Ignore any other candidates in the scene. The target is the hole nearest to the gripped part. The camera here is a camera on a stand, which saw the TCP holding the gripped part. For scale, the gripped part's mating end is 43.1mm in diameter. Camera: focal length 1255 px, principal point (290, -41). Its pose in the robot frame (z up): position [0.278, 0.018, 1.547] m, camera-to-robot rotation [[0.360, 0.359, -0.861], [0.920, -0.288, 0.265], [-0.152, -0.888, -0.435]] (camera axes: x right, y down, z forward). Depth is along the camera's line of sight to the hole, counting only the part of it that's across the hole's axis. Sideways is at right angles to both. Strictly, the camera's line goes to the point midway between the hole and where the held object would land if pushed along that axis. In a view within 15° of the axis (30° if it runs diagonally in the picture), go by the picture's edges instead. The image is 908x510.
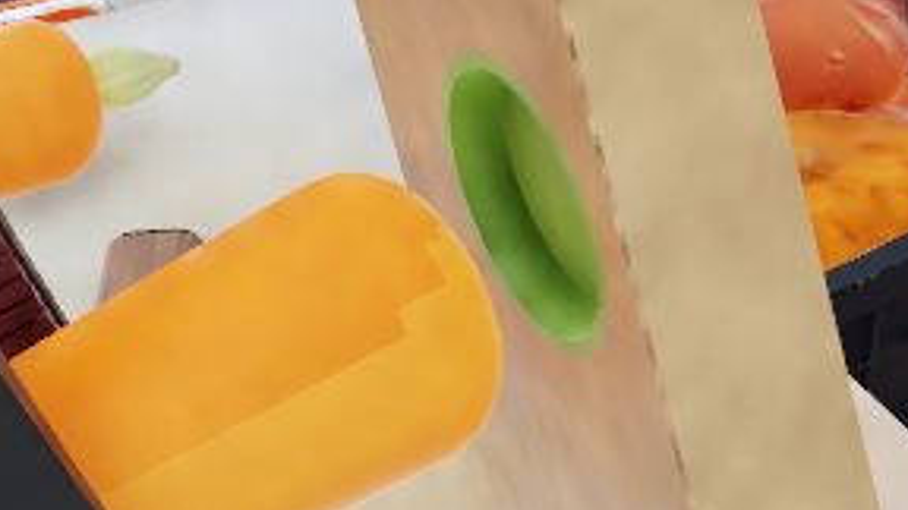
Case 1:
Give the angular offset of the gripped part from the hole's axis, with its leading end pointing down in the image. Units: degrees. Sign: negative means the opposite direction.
-6
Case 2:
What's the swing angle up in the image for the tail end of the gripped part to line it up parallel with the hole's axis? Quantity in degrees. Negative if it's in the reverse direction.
+6
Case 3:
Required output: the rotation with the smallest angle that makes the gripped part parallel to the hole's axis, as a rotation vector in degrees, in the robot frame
[-8, 0, 0]
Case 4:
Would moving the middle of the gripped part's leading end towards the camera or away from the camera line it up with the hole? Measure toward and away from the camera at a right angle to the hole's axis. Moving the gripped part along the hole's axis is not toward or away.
towards
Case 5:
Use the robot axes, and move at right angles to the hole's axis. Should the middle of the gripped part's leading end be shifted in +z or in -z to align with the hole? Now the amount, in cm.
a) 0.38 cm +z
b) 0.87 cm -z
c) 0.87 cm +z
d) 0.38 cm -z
c
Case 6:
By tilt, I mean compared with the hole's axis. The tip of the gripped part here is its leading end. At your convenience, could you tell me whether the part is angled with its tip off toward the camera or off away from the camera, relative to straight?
Toward
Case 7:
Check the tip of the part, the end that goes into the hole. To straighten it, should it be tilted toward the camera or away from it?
Away from it
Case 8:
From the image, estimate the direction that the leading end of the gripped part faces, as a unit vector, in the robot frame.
[0.01, 0.99, 0.15]
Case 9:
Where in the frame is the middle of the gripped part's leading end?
(466, 269)
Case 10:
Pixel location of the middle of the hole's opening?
(517, 202)
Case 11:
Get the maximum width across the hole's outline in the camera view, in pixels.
292 px
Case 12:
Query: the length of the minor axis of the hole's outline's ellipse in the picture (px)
104 px
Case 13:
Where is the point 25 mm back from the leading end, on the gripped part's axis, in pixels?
(325, 344)
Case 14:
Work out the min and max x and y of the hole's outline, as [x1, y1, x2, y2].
[449, 66, 598, 340]
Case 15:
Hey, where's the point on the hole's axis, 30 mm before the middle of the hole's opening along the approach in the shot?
(342, 269)
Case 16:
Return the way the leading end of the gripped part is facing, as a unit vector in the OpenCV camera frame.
[0.89, -0.41, 0.19]
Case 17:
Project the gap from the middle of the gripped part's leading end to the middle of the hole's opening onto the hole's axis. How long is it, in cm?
1.01 cm
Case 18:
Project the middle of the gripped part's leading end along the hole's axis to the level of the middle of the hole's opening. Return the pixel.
(522, 247)
